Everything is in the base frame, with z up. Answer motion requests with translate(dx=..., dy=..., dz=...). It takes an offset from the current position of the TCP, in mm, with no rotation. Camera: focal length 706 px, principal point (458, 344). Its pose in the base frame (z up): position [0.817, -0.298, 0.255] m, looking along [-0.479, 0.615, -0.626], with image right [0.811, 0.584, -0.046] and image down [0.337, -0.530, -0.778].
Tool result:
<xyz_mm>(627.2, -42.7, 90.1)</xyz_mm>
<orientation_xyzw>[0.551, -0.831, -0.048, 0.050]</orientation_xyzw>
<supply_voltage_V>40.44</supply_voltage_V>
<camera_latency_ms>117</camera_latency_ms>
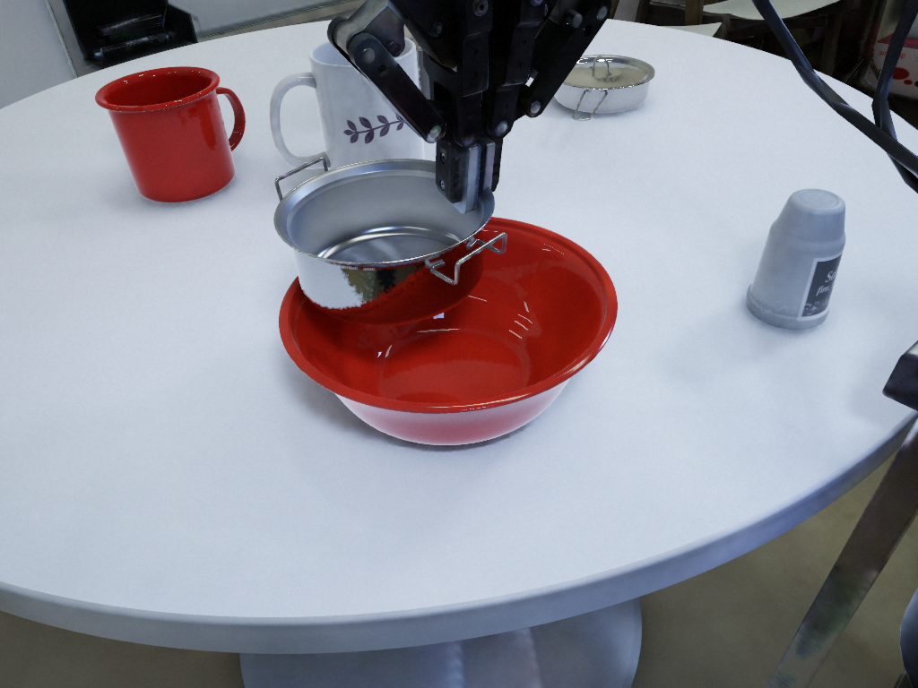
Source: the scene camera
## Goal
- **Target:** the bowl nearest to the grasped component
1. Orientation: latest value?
[0.551, -0.831, -0.048, 0.050]

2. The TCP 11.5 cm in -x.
translate(dx=-115.0, dy=0.0, dz=0.0)

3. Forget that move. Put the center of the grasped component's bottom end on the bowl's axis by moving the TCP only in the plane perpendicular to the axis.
translate(dx=26.6, dy=8.3, dz=0.0)
